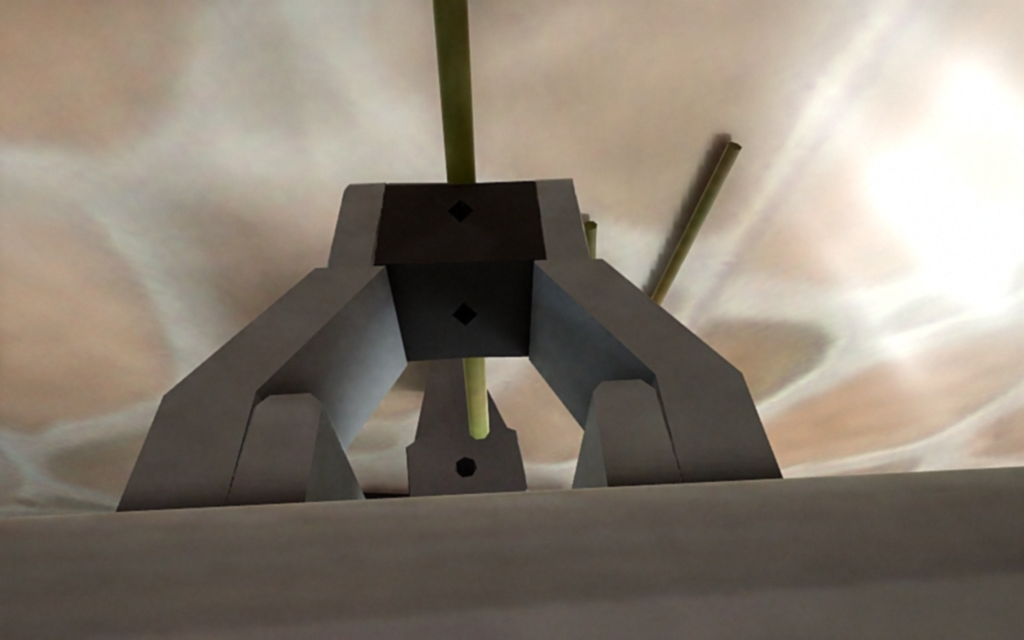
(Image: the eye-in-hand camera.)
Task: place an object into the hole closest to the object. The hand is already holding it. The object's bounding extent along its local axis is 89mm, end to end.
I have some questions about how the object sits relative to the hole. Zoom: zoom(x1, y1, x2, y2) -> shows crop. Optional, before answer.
zoom(380, 350, 570, 540)
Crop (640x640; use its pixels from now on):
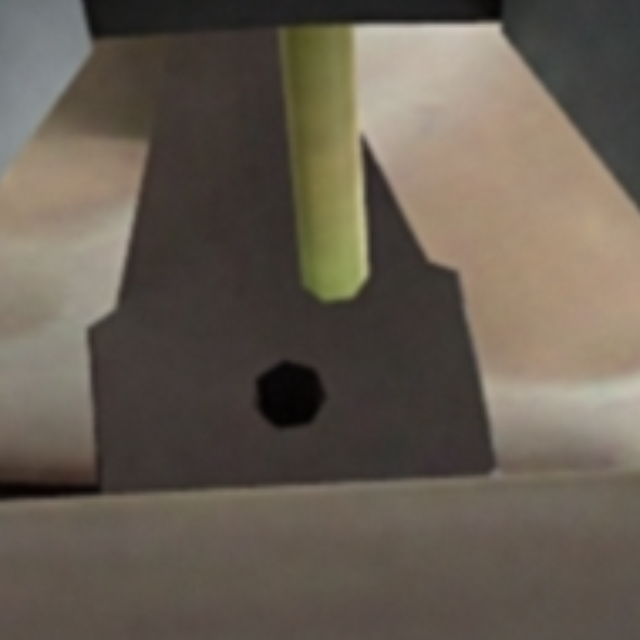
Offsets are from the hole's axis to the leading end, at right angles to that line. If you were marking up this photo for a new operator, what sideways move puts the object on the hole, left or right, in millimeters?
Left, 3.4 mm
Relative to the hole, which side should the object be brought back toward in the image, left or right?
Left
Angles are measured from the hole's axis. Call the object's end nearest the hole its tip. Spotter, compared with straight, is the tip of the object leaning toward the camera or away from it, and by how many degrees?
Toward the camera, 5°
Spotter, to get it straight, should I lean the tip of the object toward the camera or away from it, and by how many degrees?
Away from the camera, 5°
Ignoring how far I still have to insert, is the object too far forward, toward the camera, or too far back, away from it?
It's too far forward.
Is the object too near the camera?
Yes
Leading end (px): (334, 274)
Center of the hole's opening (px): (289, 394)
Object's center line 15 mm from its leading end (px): (323, 116)
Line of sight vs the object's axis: 34°
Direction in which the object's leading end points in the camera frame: [0.00, 0.71, 0.71]
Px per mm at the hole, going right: 14.6
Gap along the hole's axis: 2.10 cm
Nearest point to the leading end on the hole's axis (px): (274, 237)
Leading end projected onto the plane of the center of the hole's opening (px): (341, 428)
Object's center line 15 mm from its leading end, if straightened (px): (328, 134)
